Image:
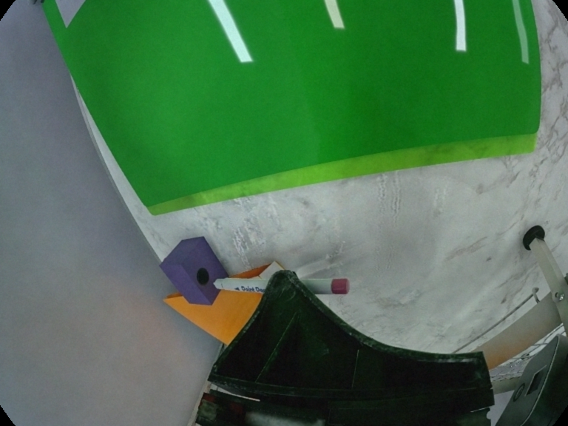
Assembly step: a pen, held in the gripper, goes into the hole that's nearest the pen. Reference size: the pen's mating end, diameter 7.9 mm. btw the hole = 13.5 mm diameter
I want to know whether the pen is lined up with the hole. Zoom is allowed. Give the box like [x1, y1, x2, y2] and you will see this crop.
[160, 230, 260, 330]
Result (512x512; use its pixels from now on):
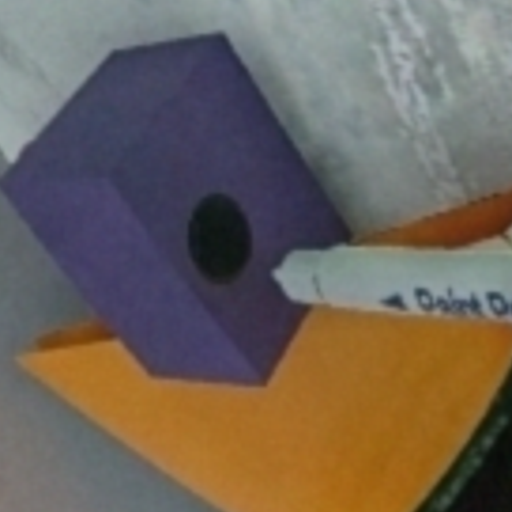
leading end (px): (276, 273)
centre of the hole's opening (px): (220, 239)
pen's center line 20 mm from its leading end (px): (366, 280)
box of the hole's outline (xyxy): [192, 199, 247, 278]
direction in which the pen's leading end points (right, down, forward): [-0.85, 0.14, 0.51]
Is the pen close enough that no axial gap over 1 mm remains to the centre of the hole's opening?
no
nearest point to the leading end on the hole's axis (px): (301, 236)
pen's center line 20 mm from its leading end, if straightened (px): (374, 272)
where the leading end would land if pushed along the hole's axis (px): (195, 273)
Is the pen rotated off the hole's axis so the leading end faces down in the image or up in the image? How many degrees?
3° up
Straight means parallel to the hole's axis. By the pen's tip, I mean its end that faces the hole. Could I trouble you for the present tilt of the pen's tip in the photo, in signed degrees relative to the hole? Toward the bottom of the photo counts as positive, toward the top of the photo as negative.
-3°
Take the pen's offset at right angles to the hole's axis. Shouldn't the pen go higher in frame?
Yes
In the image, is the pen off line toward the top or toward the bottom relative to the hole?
Toward the bottom
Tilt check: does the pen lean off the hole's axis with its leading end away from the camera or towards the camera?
away
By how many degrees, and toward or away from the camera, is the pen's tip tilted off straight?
6 degrees, away from the camera.
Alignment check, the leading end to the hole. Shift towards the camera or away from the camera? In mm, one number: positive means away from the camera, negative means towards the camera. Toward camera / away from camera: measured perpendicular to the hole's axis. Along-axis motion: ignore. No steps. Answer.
6.4
